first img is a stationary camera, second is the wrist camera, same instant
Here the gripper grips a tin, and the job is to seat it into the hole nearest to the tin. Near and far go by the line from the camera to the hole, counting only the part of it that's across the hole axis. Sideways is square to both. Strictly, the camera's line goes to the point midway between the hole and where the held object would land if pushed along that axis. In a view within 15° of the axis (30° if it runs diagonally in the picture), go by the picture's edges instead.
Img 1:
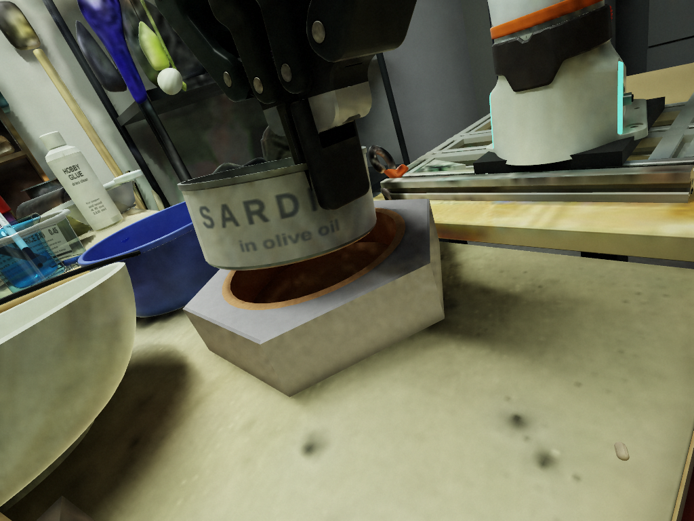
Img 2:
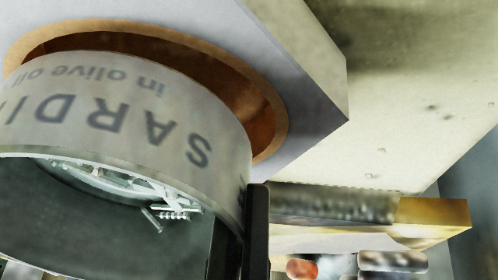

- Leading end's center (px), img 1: (293, 237)
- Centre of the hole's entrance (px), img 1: (312, 249)
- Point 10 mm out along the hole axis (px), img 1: (304, 231)
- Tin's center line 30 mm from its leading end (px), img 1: (278, 174)
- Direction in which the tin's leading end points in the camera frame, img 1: [0.18, 0.93, 0.33]
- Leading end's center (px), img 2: (133, 144)
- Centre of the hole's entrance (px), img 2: (154, 120)
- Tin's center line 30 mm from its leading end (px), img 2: (106, 225)
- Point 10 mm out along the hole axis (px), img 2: (148, 146)
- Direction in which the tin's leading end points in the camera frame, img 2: [0.08, -0.78, 0.62]
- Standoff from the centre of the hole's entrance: 7.8 mm
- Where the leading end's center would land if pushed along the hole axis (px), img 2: (138, 124)
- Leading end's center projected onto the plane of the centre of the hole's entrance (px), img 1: (299, 251)
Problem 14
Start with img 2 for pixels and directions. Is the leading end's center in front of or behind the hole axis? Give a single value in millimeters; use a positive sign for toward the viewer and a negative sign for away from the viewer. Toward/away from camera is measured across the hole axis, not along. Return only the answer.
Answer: -5.5
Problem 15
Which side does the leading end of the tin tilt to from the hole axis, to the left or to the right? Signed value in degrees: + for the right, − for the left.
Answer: 4
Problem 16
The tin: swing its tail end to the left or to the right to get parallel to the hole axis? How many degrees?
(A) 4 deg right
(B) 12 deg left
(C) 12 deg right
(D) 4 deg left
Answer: A
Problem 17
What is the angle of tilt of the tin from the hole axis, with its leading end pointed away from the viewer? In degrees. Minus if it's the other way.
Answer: 10
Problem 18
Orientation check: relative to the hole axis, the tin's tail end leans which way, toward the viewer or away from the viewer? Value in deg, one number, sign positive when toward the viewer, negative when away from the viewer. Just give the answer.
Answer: 10
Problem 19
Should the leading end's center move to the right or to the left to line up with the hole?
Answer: Right
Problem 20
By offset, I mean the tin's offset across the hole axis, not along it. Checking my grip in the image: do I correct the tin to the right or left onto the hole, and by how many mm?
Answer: Right, 4.8 mm
